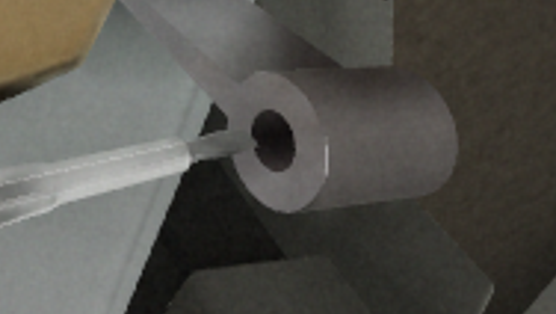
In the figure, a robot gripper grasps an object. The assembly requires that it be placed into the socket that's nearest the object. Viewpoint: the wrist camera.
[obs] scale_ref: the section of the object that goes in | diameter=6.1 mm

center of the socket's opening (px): (272,140)
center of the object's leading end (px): (249,137)
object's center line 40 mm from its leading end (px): (66,180)
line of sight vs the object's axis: 47°
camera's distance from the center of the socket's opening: 17.1 cm
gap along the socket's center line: 13.0 mm
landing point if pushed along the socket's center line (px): (303,133)
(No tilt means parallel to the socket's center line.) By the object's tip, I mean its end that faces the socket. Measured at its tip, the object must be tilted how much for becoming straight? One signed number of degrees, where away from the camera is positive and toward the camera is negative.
-2°
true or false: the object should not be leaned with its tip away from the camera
true
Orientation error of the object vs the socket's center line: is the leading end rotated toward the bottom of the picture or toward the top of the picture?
up
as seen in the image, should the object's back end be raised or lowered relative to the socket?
it should be raised.
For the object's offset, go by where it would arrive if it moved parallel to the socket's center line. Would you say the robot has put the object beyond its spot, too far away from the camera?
No
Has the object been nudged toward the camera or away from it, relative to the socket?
Toward it
